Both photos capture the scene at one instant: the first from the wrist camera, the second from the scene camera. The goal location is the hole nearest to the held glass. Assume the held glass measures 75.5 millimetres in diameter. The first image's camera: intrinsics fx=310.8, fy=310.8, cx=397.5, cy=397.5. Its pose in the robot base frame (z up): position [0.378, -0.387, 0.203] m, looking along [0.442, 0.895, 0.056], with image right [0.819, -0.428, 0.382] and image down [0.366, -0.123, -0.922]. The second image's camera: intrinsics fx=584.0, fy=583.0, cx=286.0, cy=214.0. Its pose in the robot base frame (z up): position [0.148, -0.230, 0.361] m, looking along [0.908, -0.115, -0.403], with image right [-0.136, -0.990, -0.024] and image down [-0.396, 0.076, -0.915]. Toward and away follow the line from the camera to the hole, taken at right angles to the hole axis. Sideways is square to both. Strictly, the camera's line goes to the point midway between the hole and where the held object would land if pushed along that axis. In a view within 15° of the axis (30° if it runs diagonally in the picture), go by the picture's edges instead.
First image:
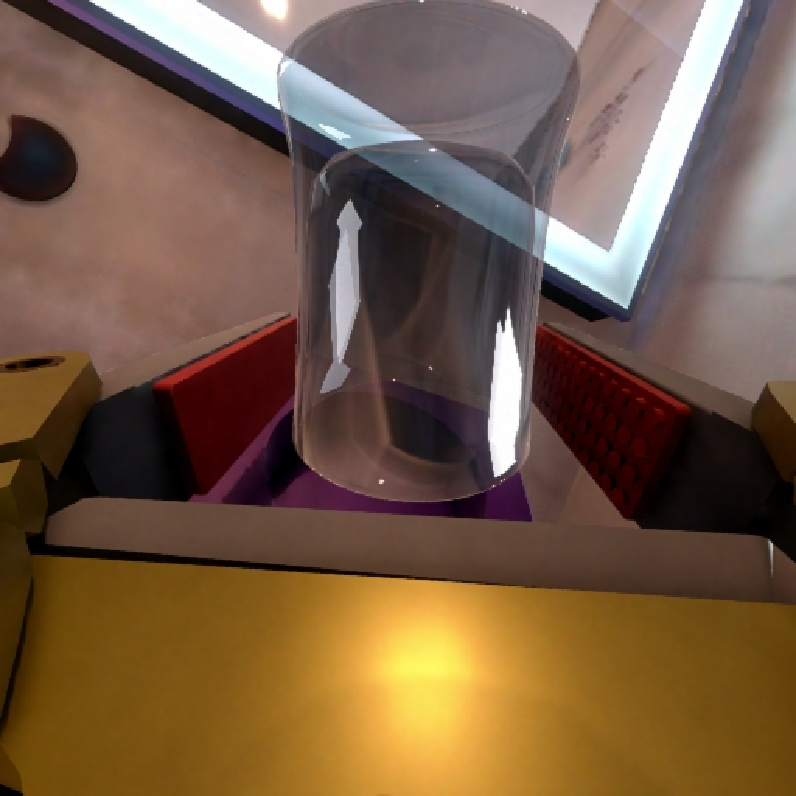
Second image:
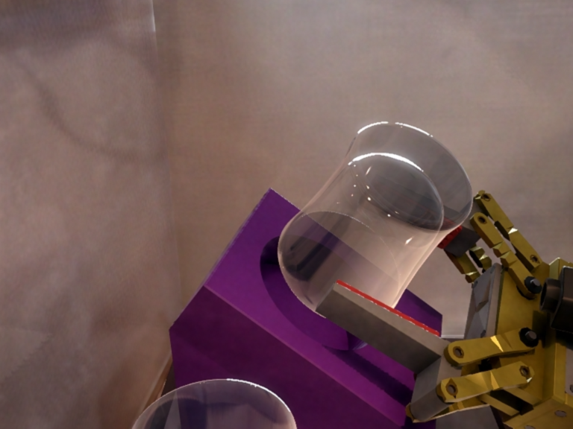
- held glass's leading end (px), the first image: (410, 421)
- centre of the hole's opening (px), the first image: (383, 457)
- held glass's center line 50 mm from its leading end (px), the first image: (418, 259)
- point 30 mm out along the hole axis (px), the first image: (408, 393)
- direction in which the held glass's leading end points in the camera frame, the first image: [-0.03, 0.90, 0.43]
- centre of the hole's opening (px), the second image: (320, 288)
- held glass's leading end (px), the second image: (340, 264)
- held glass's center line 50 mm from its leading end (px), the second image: (380, 212)
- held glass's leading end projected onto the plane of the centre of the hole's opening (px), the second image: (321, 284)
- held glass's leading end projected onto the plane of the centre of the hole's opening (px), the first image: (393, 460)
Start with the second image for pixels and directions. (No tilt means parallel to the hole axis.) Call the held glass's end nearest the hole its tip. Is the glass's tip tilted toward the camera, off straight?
No.
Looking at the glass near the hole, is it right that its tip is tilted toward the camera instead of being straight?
No
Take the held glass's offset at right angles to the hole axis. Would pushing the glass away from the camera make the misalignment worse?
Yes
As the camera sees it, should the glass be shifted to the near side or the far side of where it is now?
the near side
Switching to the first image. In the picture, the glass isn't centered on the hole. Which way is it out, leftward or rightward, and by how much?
Rightward, 3.9 mm
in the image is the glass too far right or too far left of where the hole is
too far right
